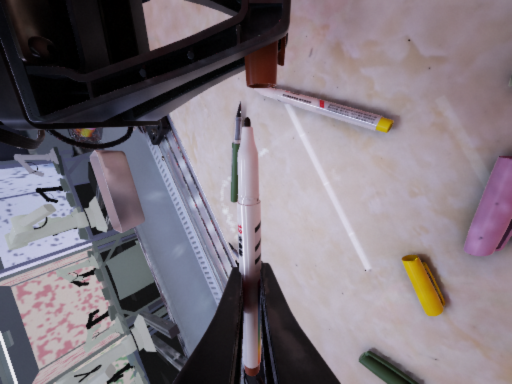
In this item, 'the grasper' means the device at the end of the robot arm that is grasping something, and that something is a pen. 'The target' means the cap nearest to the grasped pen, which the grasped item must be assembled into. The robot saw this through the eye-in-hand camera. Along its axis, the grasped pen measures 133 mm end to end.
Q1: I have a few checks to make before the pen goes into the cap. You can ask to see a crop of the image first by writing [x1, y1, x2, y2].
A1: [160, 50, 310, 200]
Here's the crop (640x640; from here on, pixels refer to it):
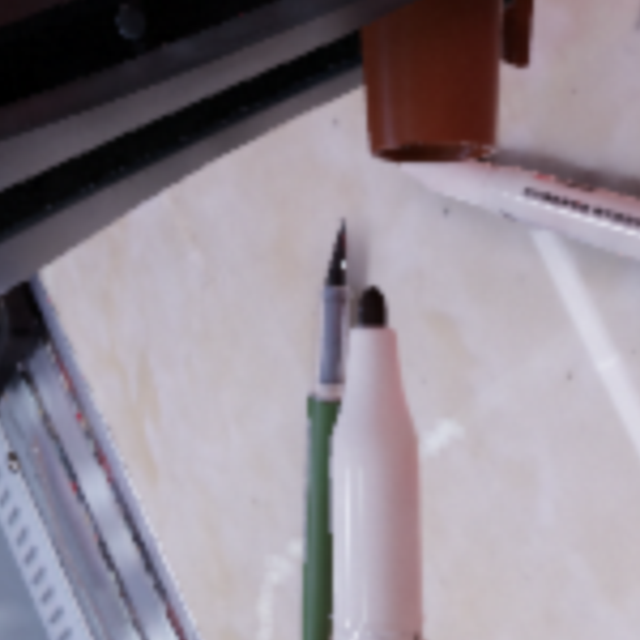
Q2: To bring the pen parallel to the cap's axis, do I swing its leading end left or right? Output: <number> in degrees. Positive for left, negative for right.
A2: 1
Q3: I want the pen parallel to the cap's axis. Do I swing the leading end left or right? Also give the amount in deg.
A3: left, 1 degree
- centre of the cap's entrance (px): (432, 154)
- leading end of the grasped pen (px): (372, 286)
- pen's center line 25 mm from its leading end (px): (377, 567)
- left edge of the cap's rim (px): (376, 155)
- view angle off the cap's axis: 82 degrees
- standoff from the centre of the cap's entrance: 10.3 mm
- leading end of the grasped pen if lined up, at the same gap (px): (434, 285)
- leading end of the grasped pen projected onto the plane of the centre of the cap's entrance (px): (367, 151)
